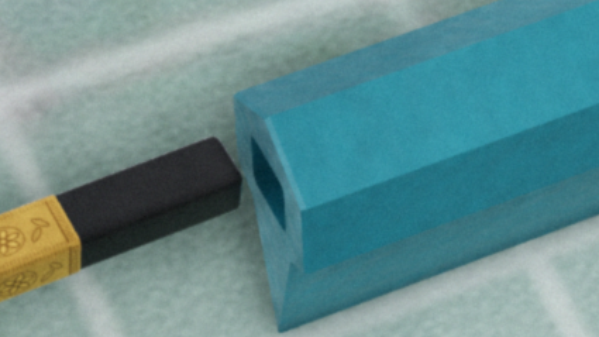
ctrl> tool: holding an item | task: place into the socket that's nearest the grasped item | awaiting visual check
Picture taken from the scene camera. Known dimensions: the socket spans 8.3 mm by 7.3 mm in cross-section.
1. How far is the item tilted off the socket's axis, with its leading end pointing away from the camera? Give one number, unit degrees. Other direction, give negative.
+5.0
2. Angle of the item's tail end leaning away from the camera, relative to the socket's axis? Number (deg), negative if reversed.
-5.0
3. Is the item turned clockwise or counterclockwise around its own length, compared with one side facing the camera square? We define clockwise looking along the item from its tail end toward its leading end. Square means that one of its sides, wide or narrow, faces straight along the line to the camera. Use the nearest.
counterclockwise
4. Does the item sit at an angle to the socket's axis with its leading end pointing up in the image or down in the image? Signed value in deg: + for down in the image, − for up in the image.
-1.2
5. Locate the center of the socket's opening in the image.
(268, 183)
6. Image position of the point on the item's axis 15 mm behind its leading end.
(94, 222)
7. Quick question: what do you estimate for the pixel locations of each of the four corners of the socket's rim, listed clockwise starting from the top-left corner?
(250, 131), (283, 188), (286, 236), (253, 179)
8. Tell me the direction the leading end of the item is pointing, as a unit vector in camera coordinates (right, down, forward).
[0.89, -0.33, 0.32]
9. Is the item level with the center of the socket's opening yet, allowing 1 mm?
no
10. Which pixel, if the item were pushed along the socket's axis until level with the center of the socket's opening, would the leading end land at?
(261, 159)
